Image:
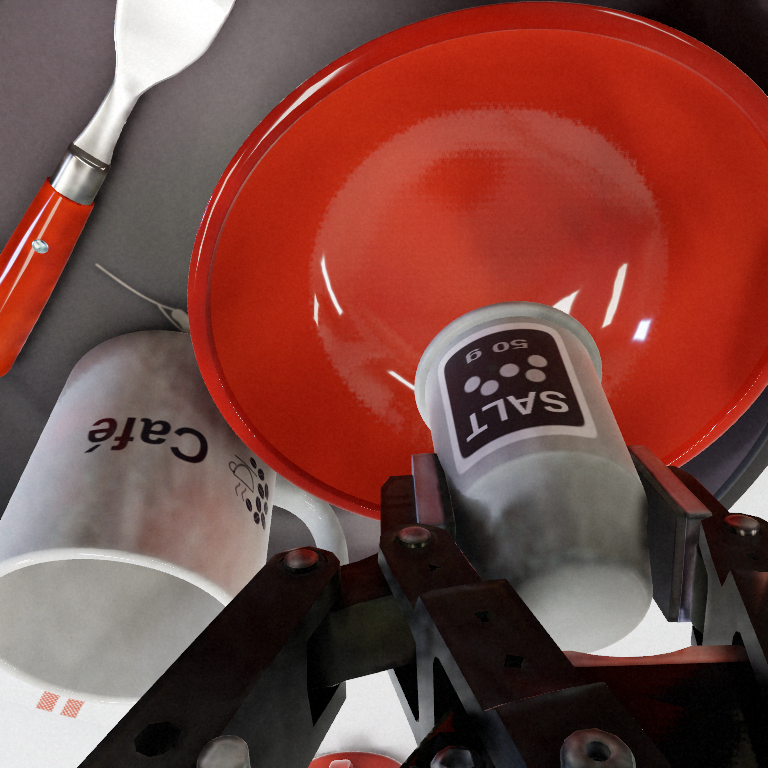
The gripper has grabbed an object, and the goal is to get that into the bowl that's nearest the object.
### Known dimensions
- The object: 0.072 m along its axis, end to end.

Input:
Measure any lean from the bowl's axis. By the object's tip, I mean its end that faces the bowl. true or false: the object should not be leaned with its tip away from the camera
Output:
true
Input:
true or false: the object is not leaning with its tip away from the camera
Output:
false
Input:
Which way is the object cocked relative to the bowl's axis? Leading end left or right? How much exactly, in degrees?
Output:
2° left
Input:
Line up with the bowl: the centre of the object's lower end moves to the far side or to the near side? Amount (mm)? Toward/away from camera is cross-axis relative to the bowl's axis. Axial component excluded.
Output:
1 mm to the near side
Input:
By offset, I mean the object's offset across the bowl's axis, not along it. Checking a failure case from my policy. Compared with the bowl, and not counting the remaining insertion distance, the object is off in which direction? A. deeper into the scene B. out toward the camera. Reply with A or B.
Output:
A
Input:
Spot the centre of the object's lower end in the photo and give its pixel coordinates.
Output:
[506, 378]
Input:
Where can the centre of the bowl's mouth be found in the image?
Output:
[495, 338]
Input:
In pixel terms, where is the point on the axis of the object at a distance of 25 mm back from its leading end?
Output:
[524, 442]
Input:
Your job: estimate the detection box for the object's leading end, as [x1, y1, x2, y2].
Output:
[414, 298, 597, 449]
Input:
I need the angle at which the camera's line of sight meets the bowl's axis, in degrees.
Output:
38
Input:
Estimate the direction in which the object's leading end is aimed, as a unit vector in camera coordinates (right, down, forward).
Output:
[-0.03, -0.58, 0.82]
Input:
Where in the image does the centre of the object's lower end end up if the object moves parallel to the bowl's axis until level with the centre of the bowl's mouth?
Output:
[497, 341]
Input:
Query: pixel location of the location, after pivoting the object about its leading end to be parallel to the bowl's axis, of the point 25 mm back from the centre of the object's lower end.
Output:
[522, 450]
